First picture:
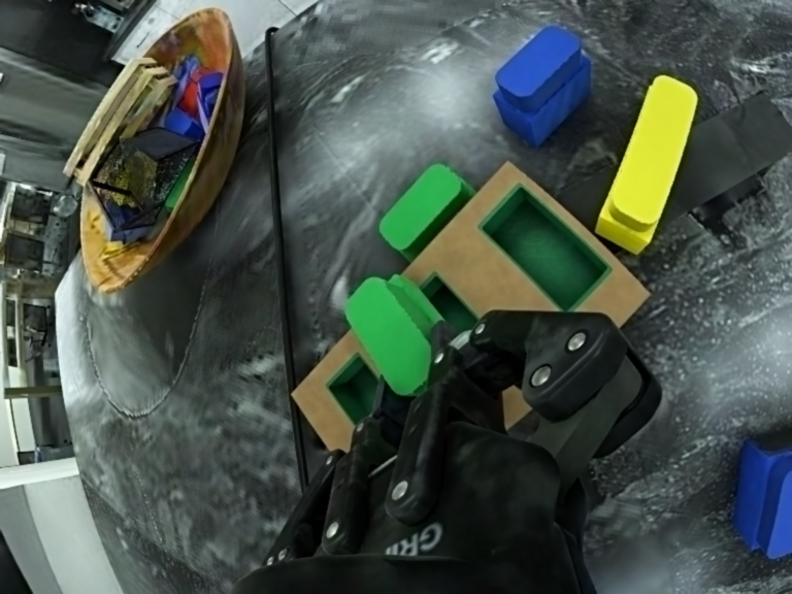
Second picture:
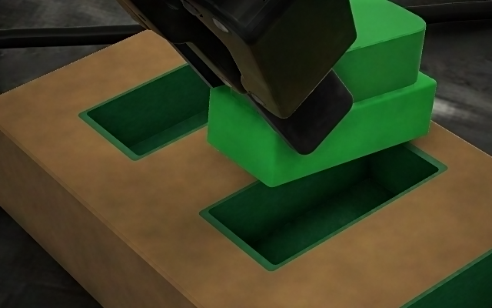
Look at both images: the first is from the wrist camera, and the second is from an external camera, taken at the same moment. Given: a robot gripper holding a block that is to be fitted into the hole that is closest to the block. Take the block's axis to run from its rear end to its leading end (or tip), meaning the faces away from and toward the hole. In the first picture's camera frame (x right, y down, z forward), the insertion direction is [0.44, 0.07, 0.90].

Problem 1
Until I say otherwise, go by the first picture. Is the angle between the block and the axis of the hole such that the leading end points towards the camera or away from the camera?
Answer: towards
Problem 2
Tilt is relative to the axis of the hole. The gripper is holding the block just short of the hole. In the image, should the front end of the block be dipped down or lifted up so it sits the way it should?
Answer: up
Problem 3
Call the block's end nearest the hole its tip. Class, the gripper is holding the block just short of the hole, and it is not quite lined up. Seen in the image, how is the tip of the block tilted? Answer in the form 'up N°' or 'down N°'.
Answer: down 9°
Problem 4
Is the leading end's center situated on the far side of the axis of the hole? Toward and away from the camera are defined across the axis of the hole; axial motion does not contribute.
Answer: yes
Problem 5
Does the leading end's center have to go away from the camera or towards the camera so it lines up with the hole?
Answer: towards
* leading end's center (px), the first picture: [425, 341]
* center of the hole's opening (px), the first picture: [453, 337]
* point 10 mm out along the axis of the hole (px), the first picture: [448, 338]
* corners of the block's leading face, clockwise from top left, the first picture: [413, 280], [482, 366], [437, 406], [377, 319]
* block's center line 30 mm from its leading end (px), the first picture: [393, 334]
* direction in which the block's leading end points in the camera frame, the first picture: [0.55, 0.19, 0.81]
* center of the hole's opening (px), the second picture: [324, 190]
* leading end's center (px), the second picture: [319, 137]
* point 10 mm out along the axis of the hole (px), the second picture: [323, 163]
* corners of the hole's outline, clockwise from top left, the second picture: [206, 211], [368, 123], [440, 169], [274, 266]
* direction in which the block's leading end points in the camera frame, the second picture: [-0.08, 0.86, 0.50]
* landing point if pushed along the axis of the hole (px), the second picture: [320, 164]
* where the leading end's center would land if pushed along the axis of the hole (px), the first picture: [431, 340]
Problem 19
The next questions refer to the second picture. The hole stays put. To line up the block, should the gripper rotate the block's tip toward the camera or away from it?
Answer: Rotate the tip 7° away from the camera.
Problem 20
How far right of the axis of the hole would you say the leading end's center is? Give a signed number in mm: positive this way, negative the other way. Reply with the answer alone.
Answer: -0.8
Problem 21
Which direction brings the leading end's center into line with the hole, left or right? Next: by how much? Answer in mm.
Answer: right, 0.8 mm
